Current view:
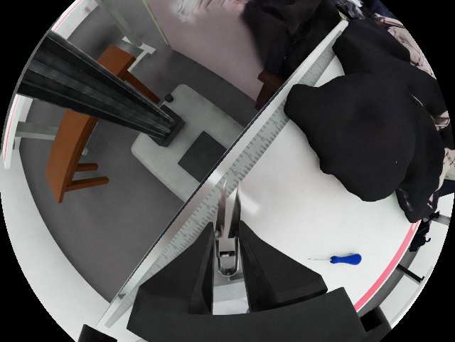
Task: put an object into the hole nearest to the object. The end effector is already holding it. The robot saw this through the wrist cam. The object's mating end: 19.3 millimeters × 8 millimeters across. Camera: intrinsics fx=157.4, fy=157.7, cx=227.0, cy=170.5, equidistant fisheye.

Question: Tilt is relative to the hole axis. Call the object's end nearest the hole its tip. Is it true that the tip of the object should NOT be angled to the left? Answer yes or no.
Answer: yes
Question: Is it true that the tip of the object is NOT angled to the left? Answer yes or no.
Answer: no
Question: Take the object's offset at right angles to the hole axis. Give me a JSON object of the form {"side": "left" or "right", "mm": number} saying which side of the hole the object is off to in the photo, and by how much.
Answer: {"side": "left", "mm": 8.8}
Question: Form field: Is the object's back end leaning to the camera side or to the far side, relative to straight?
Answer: The back end leans 25° to the camera side.
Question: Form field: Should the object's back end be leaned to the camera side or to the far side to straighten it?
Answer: The back end should be leaned 25° to the far side.
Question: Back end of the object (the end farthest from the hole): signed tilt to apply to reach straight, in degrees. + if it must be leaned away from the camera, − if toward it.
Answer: 25°
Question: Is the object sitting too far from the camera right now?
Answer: Yes
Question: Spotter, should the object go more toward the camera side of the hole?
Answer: Yes
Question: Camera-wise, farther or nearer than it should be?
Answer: Farther
